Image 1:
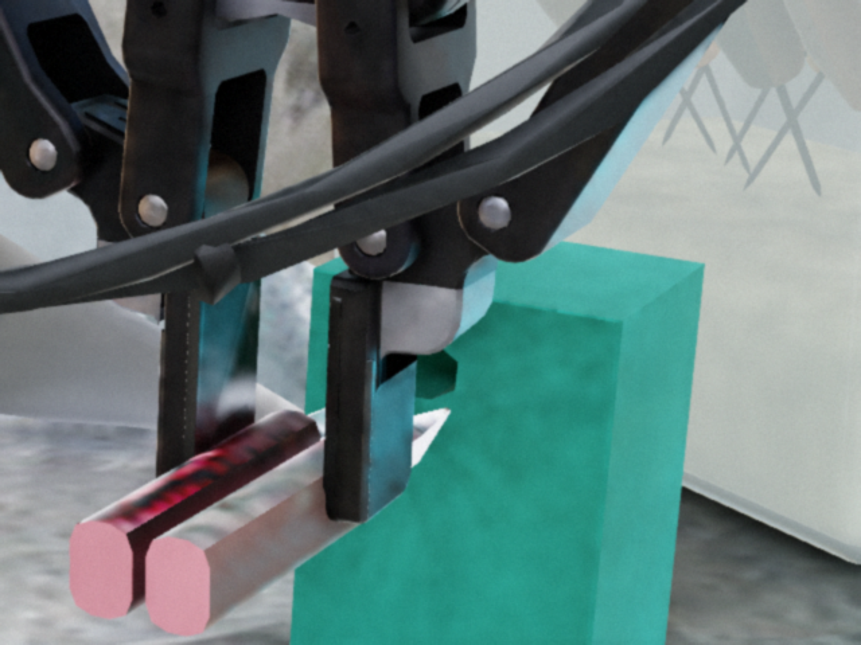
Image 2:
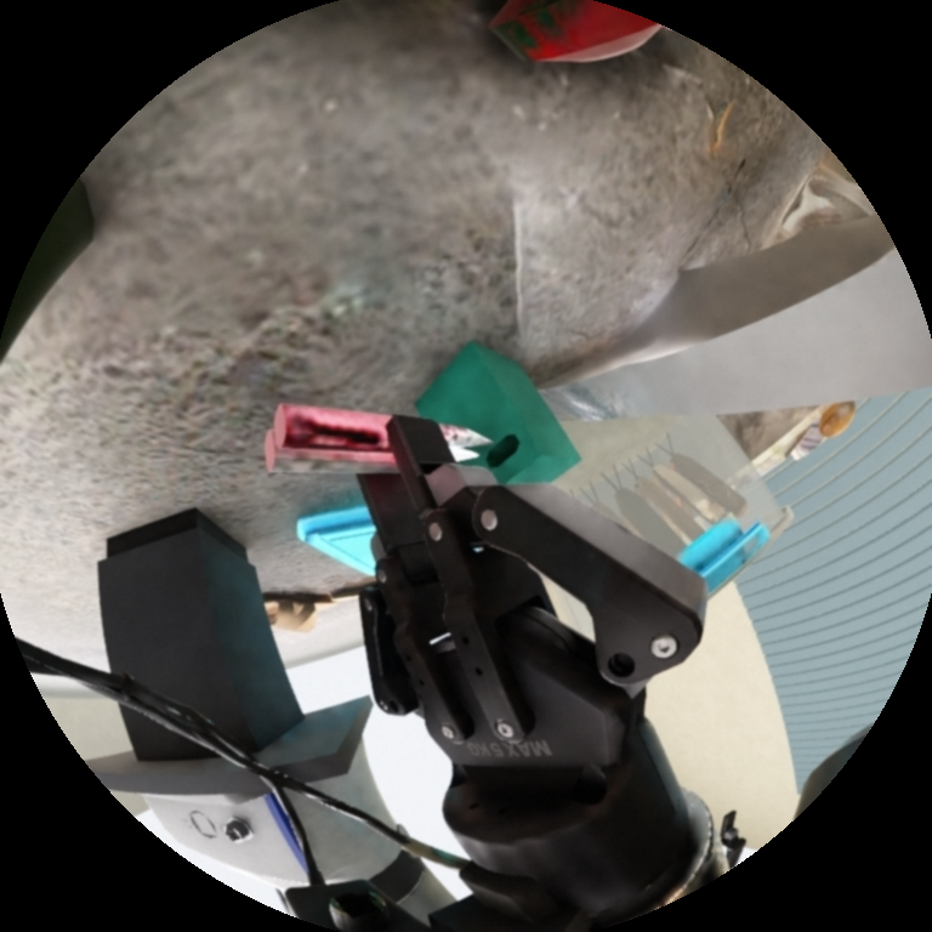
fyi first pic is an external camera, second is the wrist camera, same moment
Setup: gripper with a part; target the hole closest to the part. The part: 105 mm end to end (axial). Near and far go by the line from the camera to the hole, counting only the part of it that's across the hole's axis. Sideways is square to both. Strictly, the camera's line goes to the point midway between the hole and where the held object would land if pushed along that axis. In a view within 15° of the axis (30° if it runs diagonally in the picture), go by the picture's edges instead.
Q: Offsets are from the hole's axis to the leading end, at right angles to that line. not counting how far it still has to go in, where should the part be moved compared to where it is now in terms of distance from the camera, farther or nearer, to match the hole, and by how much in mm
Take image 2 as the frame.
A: nearer, 7.9 mm
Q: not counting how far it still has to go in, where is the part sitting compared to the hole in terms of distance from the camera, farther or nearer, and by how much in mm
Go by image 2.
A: farther, 7.9 mm
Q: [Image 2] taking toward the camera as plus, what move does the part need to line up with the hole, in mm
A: +7.9 mm
